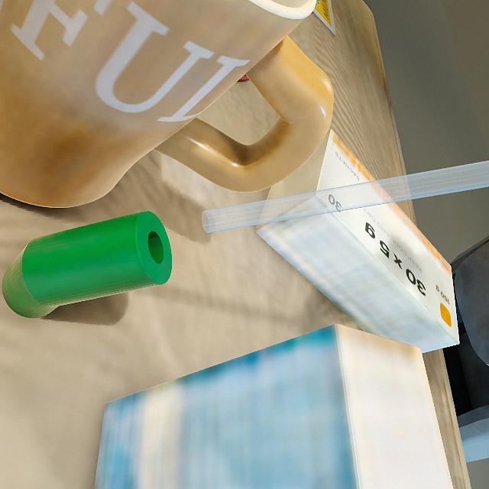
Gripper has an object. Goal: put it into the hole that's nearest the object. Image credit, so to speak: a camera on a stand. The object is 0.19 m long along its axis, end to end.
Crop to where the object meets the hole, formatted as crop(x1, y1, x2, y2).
crop(110, 140, 310, 340)
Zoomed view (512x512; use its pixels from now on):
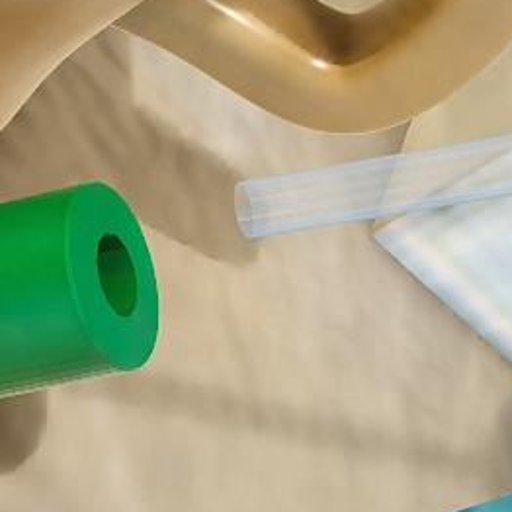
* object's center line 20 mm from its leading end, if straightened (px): (383, 177)
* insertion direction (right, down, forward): [-0.95, 0.21, 0.22]
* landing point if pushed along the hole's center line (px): (125, 237)
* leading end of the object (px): (243, 210)
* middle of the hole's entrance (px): (117, 275)
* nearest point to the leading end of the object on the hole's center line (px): (239, 247)
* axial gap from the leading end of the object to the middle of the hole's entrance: 18 mm
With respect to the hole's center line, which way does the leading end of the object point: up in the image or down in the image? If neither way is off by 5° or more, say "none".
none
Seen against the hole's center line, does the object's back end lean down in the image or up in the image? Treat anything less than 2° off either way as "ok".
down
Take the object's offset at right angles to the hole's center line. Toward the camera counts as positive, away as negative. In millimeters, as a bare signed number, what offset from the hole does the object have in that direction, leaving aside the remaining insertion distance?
-6
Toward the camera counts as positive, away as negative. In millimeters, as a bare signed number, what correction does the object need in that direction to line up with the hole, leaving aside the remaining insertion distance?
6
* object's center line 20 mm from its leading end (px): (385, 186)
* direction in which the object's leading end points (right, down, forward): [-0.97, 0.15, 0.21]
